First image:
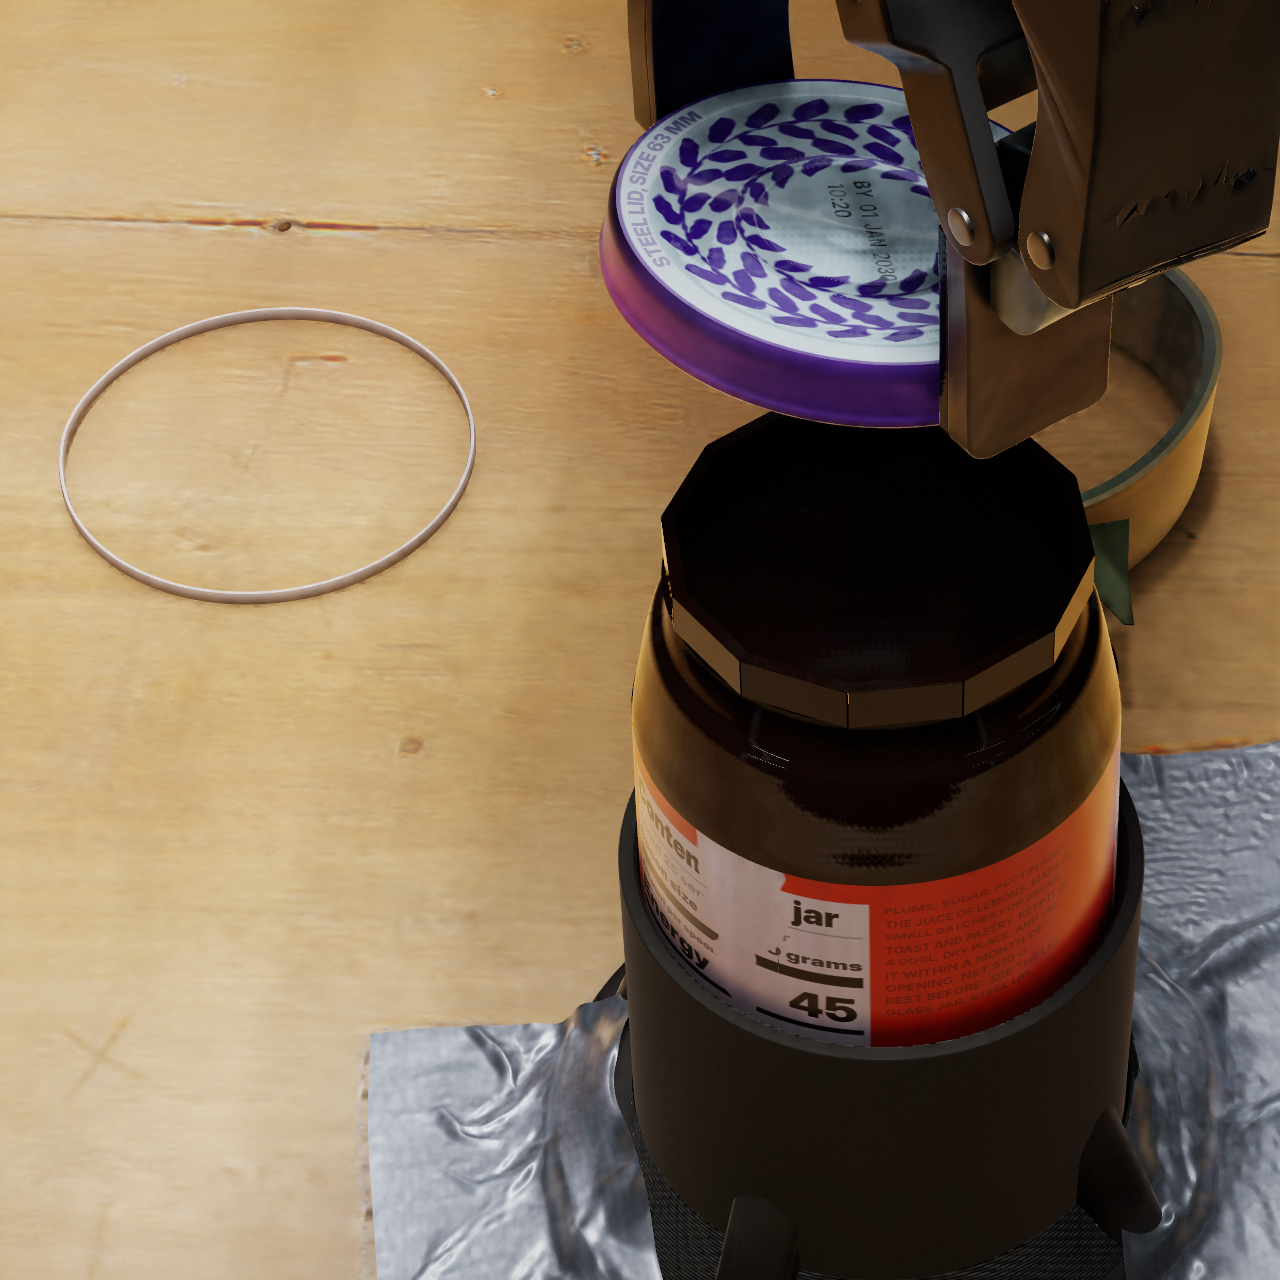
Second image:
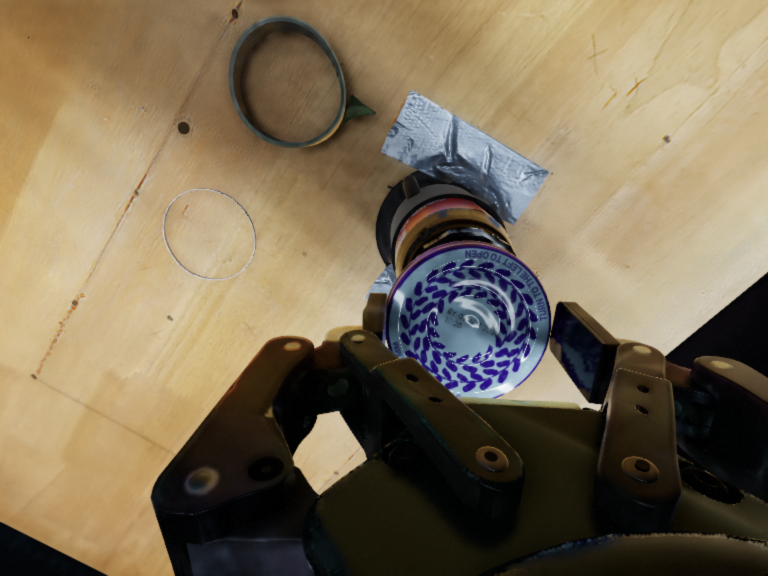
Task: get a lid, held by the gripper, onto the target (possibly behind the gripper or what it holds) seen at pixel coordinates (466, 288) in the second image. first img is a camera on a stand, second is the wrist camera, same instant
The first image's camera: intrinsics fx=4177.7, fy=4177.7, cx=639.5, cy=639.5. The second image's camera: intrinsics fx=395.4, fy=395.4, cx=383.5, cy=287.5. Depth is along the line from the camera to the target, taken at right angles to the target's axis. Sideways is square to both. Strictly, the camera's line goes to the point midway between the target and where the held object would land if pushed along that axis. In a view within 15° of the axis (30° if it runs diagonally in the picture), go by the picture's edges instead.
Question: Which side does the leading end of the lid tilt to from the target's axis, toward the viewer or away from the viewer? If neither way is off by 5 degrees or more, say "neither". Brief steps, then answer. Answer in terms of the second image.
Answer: Leading end at (464, 321)
10 mm back along its center line: (468, 328)
If it were straight, that would be at (468, 332)
The difference has a component of 3.4 px toward the viewer
At about 2.3 px/mm, that's 3.4 / 2.3 = 1.5 mm
Its rear end leans asin(1.5 / 10) = 9° that way, so its leading end points away from the viewer
Answer: away
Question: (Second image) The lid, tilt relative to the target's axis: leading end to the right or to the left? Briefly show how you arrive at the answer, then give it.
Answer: Leading end at (464, 321)
10 mm back along its center line: (468, 328)
If it were straight, that would be at (468, 332)
The difference has a component of 2.0 px to the right
At about 2.59 px/mm, that's 2.0 / 2.59 = 0.8 mm
Its rear end leans asin(0.8 / 10) = 5° that way, so its leading end points to the left
Answer: left
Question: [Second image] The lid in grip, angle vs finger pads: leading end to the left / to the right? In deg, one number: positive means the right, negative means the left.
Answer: 0
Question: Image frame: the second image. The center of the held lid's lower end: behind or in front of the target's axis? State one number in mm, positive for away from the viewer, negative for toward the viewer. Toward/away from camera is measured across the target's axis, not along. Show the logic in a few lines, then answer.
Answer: The second image: leading end at (464, 321), target at (466, 288)
The first image: leading end at (847, 272), target at (875, 535)
Let g be the gap along the axis, d the offset away from the second image's camera, and s the offset to the right in the second image
s ≈ -6.5 mm
In the second image it looks 12.1 mm out along the axis: 0.38 g + 0.92 d + 0.04 s = 12.1
In the first image it looks 34.9 mm out along the axis: 0.71 g - 0.61 d - 0.35 s = 34.9
Solving: g = 42.4 mm, d = -4.1 mm
Answer: -4.1
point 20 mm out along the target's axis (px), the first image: (875, 430)
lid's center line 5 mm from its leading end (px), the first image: (852, 242)
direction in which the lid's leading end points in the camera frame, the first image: [-0.10, 0.75, 0.66]
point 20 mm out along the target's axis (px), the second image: (472, 303)
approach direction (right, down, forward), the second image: [0.03, -0.34, 0.94]
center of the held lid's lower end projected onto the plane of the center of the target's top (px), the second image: (451, 286)
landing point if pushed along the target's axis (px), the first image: (850, 501)
